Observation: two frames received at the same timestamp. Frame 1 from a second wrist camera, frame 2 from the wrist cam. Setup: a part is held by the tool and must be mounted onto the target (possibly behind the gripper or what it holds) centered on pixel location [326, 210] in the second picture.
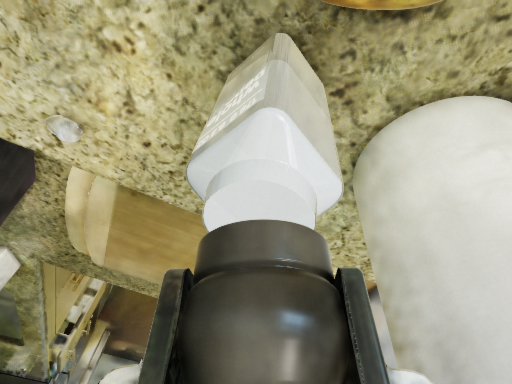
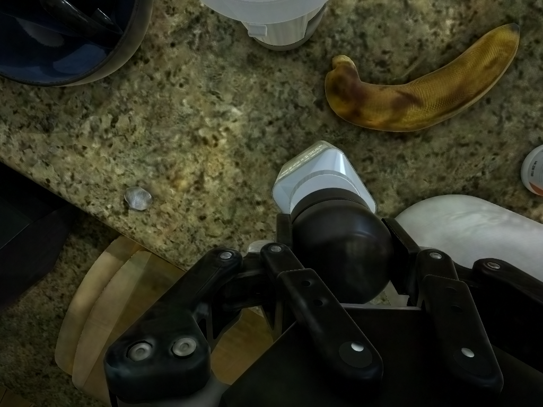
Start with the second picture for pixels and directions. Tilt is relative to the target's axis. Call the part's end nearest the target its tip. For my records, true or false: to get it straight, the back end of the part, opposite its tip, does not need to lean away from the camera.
True
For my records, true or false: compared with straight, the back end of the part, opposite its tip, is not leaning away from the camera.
False
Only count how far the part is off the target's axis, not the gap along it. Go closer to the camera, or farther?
Closer.
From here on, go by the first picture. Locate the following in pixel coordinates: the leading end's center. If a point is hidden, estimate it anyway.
[263, 251]
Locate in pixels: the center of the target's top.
[257, 225]
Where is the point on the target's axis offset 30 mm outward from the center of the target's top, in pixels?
[248, 302]
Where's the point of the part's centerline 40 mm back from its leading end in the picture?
[265, 382]
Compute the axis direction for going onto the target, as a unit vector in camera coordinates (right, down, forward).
[0.09, -0.66, 0.75]
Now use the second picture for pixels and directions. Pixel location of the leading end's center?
[329, 225]
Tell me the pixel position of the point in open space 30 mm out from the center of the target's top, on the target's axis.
[330, 226]
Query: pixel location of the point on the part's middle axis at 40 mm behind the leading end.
[342, 271]
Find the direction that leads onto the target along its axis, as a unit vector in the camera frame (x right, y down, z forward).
[0.09, -0.24, 0.97]
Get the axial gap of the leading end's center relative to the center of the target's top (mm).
7 mm
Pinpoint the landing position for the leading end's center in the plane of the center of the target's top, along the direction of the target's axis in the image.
[328, 222]
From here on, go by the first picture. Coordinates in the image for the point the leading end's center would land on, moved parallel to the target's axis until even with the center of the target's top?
[264, 237]
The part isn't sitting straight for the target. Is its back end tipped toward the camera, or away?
Away
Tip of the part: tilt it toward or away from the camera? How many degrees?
Away, 12°
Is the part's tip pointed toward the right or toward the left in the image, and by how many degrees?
Toward the left, 6°
